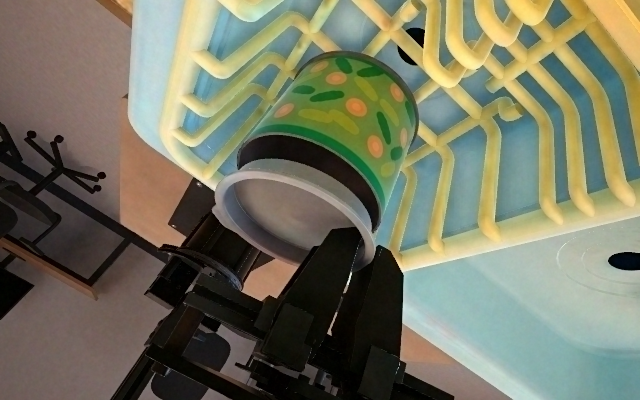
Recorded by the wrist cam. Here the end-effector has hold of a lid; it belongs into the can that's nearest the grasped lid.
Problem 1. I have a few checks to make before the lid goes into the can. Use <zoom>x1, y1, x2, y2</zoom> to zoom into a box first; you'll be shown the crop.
<zoom>220, 40, 490, 310</zoom>
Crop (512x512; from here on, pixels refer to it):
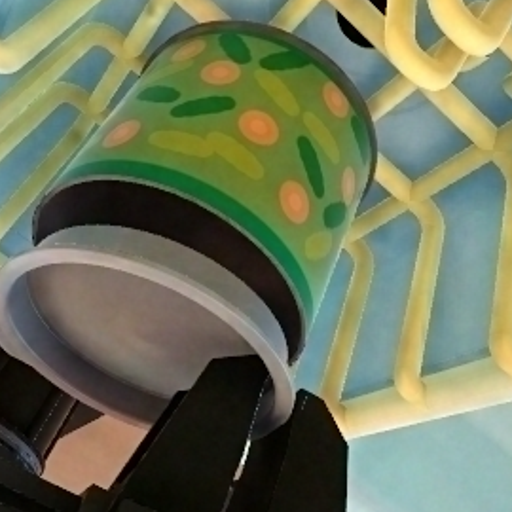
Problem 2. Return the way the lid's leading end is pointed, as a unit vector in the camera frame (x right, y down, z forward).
[0.33, -0.76, 0.56]
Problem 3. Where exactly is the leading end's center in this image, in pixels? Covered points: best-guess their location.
x=154, y=323
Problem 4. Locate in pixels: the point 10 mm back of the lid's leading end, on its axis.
x=136, y=361
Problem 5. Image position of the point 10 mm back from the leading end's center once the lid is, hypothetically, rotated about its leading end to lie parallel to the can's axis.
x=133, y=360
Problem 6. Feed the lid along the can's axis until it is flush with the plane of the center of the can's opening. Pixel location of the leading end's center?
x=164, y=305
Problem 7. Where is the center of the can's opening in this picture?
x=162, y=293
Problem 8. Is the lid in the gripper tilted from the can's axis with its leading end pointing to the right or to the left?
Left
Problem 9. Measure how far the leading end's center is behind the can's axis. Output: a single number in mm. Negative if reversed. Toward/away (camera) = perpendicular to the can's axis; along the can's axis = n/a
3.8
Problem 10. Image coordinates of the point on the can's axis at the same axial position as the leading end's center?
x=152, y=312
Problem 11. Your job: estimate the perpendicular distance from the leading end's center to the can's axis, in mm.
4.1 mm
